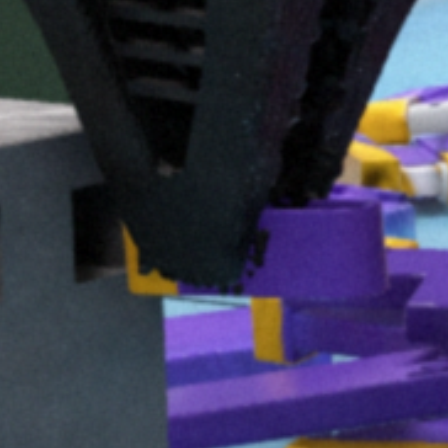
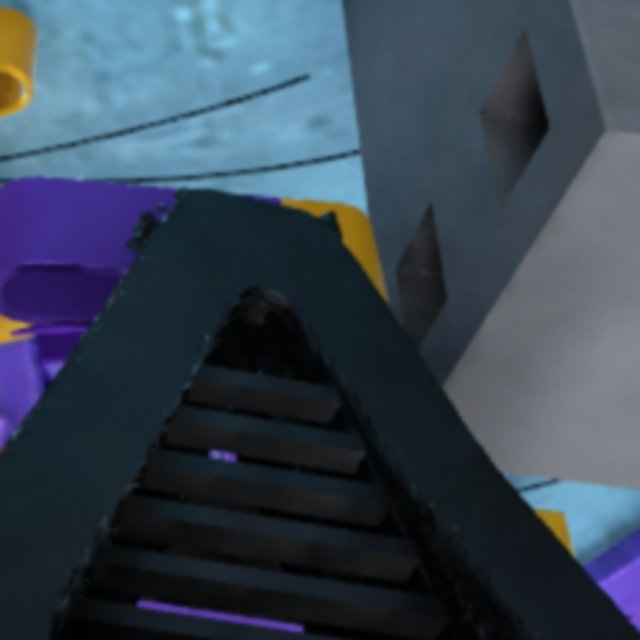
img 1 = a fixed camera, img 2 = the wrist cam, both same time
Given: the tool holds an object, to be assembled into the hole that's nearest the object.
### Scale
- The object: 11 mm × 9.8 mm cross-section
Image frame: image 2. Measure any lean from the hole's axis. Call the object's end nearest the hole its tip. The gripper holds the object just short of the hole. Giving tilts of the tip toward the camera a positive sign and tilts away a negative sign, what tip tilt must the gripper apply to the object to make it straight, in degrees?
+3°
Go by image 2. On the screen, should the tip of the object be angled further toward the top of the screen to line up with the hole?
No
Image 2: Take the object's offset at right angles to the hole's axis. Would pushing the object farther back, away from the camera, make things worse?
Yes
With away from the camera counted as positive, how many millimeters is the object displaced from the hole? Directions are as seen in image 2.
3.0 mm
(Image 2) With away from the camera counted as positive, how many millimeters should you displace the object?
-3.0 mm
